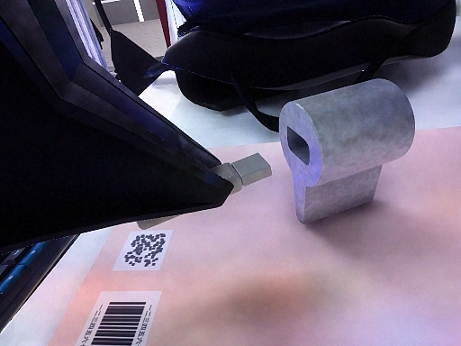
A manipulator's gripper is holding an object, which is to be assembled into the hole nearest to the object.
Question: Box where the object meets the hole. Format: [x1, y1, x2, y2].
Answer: [220, 90, 340, 210]
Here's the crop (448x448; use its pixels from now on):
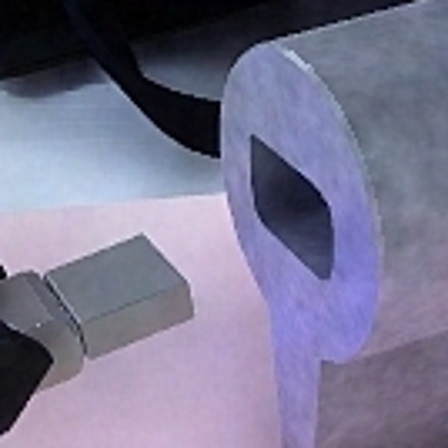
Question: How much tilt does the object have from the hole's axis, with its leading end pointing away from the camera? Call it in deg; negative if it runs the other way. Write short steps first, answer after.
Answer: If it were straight, the object would be seen about 73° from end-on
It's seen about 75° from end-on
Its back end leans 75 - 73 = 2° away from the camera, so its leading end points towards the camera
Answer: -2
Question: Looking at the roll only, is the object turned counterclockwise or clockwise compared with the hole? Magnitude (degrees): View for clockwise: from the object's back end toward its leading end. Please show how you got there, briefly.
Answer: Across its leading end, its midline runs from [165, 255] to [173, 291]
Matched to the hole, that would run from [166, 255] to [172, 291]
So it's rolled about 2° counterclockwise
Answer: 2° counterclockwise
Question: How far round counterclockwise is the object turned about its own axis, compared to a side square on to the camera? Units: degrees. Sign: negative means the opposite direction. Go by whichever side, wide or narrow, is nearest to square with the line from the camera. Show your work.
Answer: Across its leading end, its midline runs from [165, 255] to [173, 291]
Square to the camera, that would run from [161, 252] to [177, 294]
So it's rolled about 34° clockwise
Answer: -34
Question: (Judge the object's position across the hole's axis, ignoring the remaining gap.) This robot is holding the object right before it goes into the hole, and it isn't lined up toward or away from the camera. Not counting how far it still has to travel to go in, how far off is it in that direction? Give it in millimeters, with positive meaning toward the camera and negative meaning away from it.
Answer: -3.1 mm
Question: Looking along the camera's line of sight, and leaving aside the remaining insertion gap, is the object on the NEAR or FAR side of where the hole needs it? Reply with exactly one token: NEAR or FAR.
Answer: FAR
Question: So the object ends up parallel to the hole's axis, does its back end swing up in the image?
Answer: Yes
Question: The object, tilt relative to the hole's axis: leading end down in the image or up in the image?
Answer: Up
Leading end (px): [169, 273]
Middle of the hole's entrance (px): [289, 208]
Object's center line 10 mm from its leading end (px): [81, 308]
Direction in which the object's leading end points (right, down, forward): [0.92, -0.37, 0.14]
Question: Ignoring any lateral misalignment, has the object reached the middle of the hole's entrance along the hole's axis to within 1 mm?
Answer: No
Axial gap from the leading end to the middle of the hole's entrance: 13.4 mm
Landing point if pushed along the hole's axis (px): [285, 237]
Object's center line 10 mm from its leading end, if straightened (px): [79, 301]
